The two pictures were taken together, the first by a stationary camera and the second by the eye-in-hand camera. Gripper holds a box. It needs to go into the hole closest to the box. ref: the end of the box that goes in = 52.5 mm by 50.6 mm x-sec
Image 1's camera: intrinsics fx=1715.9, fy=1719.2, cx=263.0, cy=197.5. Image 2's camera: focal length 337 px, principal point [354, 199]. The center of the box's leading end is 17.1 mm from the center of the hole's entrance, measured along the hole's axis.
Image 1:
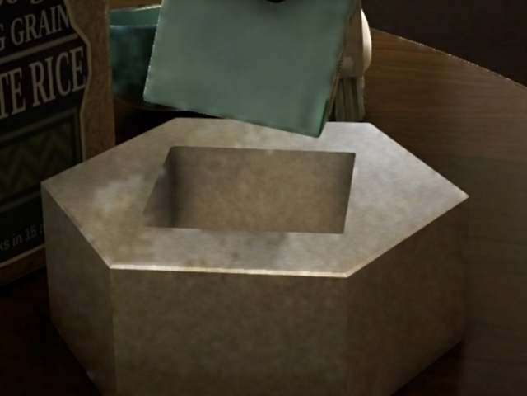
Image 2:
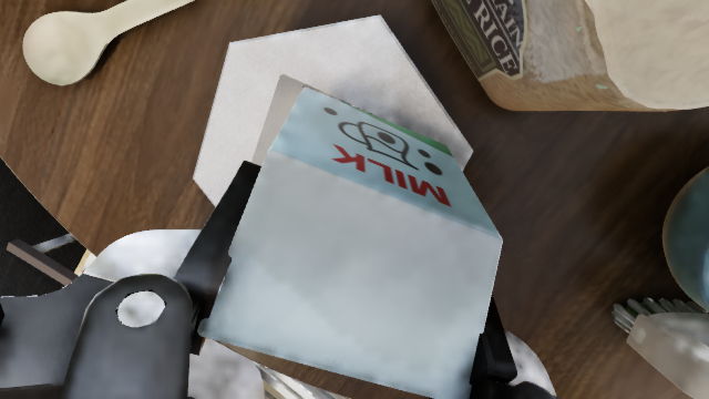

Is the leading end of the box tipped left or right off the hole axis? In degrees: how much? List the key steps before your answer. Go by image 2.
Leading end at [350, 178]
50 mm back along its center line: [346, 274]
If it were straight, that would be at [307, 219]
The difference has a component of 34.3 px right
At about 4.19 px/mm, that's 34.3 / 4.19 = 8.2 mm
Its rear end leans asin(8.2 / 50) = 9° that way, so its leading end points left
Final answer: 9° left
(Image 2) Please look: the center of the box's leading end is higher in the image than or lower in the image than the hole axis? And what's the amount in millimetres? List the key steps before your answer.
Leading end at [350, 178], hole at [320, 166]
Gap along the axis ≈ 17.1 mm
Pushed straight in, it lands at [357, 170]
Its miss has a component of 3.7 px down in the image
Scale that way ≈ 2.37 px/mm
Offset = 3.7 / 2.37 = 1.6 mm
Final answer: 1.6 mm lower
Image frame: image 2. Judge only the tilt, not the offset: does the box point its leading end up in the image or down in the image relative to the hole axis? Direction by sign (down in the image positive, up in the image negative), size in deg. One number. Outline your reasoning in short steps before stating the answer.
Leading end at [350, 178]
50 mm back along its center line: [346, 274]
If it were straight, that would be at [307, 219]
The difference has a component of 57.1 px down in the image
At about 4.03 px/mm, that's 57.1 / 4.03 = 14.2 mm
Its rear end leans asin(14.2 / 50) = 16° that way, so its leading end points up in the image
Final answer: -16
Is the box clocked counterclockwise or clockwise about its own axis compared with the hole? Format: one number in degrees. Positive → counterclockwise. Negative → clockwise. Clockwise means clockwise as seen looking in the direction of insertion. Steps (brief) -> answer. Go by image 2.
Across its leading end, its midline runs from [281, 152] to [413, 201]
Matched to the hole, that would run from [281, 153] to [413, 200]
So it's rolled about 1° clockwise
Final answer: -1
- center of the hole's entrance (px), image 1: [252, 187]
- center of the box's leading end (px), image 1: [240, 111]
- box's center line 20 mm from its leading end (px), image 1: [255, 43]
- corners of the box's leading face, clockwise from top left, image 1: [141, 100], [170, 84], [330, 121], [318, 141]
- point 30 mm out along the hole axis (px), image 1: [250, 88]
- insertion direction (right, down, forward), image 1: [0.01, 0.91, 0.41]
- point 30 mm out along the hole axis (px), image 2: [296, 179]
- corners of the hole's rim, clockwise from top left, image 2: [280, 72], [412, 131], [356, 250], [240, 195]
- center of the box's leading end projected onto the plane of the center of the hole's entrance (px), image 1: [241, 165]
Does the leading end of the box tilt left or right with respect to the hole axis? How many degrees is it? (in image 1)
13° left
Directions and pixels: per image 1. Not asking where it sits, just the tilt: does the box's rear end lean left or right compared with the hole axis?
right
